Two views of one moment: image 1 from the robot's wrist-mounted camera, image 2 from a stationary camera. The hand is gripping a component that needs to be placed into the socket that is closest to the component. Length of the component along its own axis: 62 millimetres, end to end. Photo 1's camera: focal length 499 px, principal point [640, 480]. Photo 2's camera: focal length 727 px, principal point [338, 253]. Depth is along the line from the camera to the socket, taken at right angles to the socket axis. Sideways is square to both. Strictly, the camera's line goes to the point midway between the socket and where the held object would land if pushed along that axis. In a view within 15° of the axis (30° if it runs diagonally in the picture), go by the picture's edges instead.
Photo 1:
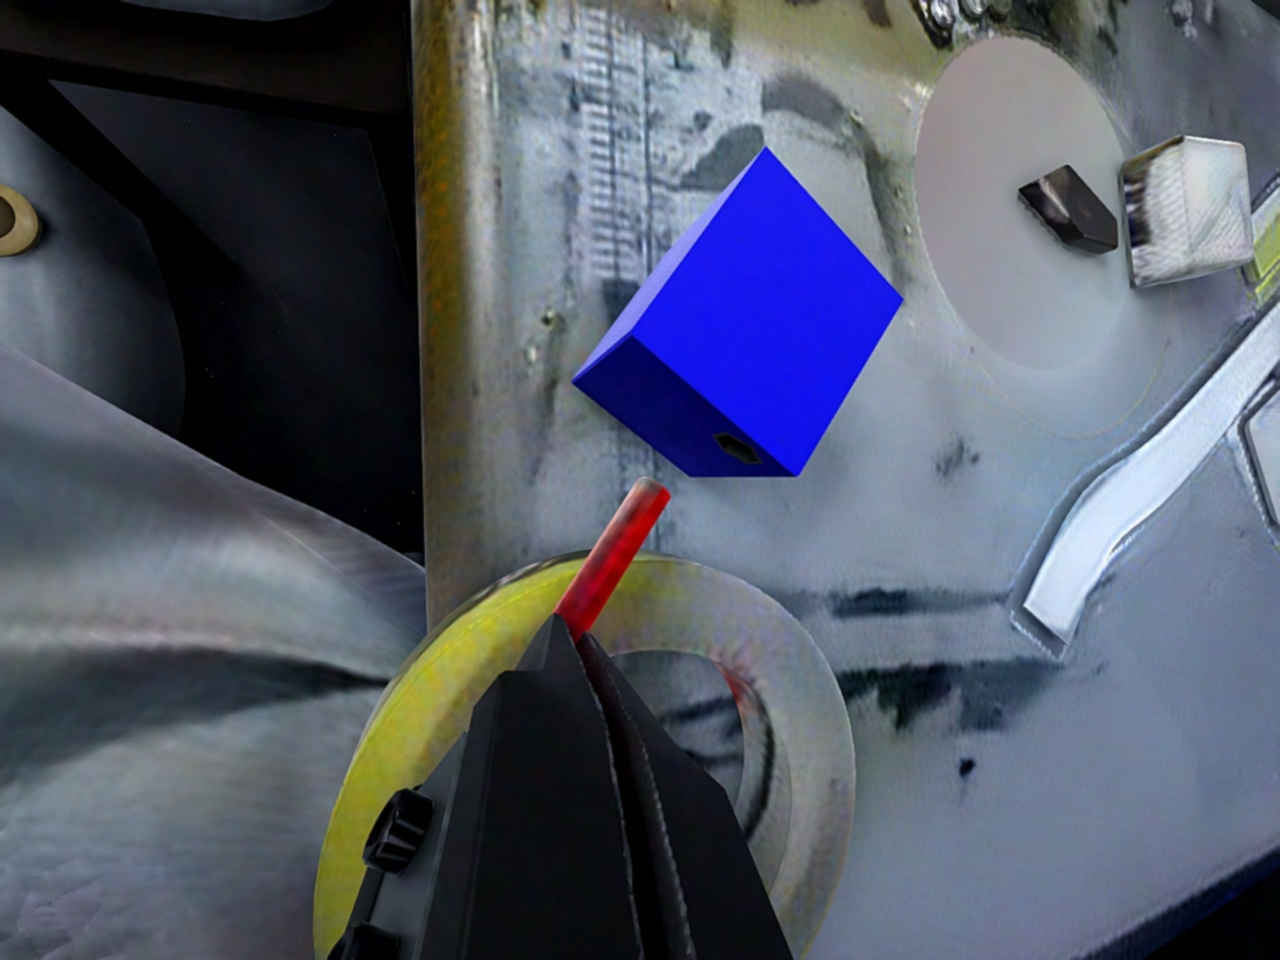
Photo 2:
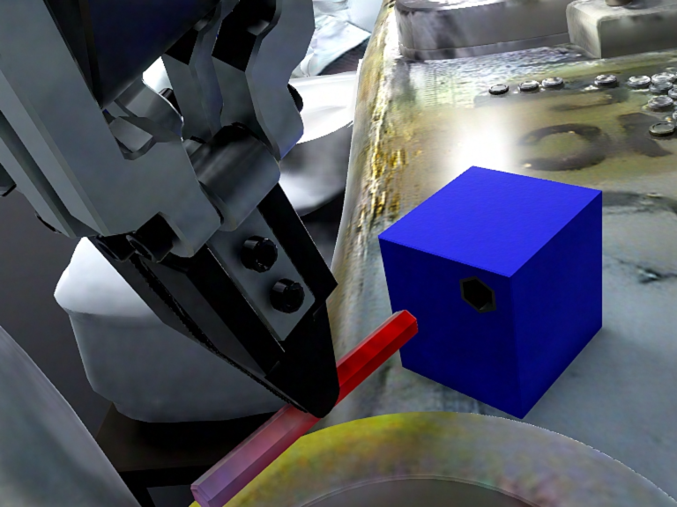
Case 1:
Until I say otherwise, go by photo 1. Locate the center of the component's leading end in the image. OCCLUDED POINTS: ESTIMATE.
[656, 485]
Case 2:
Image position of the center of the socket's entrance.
[736, 448]
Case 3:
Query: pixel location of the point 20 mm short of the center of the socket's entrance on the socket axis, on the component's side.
[681, 536]
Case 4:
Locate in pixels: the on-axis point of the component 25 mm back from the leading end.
[579, 606]
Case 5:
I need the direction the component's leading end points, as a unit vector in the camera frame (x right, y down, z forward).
[0.53, -0.82, 0.21]
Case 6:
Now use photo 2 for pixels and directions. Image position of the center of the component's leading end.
[408, 320]
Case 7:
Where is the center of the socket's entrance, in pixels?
[477, 294]
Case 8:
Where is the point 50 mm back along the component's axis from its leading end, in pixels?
[250, 457]
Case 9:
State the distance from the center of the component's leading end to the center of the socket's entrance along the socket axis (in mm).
15.0 mm
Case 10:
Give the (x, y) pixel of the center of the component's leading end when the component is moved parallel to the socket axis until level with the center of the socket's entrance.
[446, 287]
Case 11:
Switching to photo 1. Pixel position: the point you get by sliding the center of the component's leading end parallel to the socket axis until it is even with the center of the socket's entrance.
[699, 419]
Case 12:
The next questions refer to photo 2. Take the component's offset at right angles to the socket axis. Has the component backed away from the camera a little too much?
Yes
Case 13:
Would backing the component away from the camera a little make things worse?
Yes
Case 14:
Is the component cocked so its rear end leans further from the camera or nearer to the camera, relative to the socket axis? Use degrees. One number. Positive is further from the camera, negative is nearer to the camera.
-2
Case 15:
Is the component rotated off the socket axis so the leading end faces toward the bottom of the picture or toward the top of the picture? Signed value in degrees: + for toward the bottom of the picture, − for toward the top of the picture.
0
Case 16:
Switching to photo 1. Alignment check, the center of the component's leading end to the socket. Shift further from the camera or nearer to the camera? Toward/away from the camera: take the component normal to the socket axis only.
further
